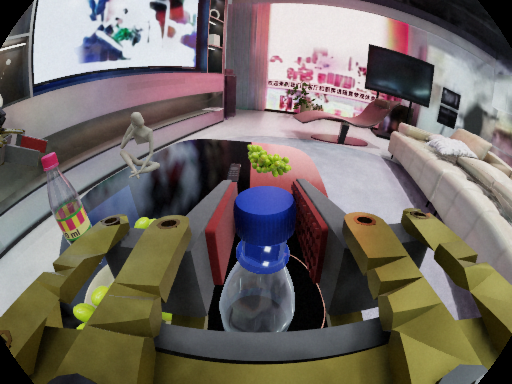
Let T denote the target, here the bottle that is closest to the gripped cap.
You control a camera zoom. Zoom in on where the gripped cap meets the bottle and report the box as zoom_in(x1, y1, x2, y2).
zoom_in(220, 180, 320, 280)
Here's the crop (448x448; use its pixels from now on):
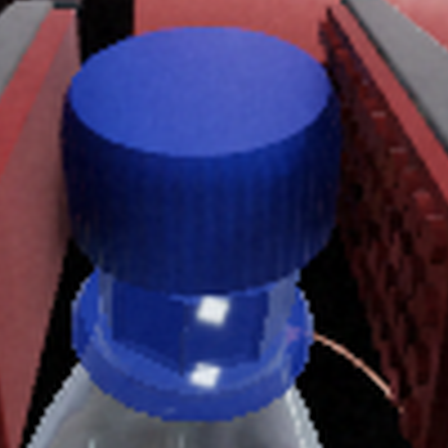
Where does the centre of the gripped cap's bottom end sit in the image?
[202, 206]
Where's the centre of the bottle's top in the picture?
[201, 230]
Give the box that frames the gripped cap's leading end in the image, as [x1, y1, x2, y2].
[68, 134, 336, 297]
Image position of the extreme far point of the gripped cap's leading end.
[209, 134]
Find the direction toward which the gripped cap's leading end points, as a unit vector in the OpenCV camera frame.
[0.04, 0.89, 0.46]
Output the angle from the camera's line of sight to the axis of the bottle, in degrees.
48
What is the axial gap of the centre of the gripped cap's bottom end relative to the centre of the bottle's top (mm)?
6
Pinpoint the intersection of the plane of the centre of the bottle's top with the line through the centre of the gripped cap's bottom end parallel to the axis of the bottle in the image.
[198, 246]
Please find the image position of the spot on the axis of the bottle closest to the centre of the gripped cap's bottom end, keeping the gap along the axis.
[205, 190]
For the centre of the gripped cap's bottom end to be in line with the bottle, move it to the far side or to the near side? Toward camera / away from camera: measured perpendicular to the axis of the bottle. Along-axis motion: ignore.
Far side
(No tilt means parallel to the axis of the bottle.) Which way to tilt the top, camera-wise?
Toward the camera.
